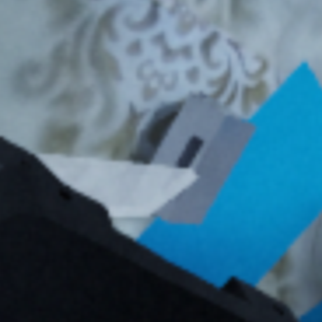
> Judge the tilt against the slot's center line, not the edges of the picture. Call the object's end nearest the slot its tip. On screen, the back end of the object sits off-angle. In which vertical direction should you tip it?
Up
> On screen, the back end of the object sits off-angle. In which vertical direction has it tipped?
Down
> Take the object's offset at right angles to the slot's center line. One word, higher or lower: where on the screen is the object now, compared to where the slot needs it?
lower
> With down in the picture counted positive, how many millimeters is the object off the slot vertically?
11.9 mm
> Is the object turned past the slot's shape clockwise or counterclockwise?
clockwise
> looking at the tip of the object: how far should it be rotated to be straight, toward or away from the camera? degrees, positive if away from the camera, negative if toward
-3°
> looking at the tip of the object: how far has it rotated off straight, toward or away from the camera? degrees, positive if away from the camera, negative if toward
+3°
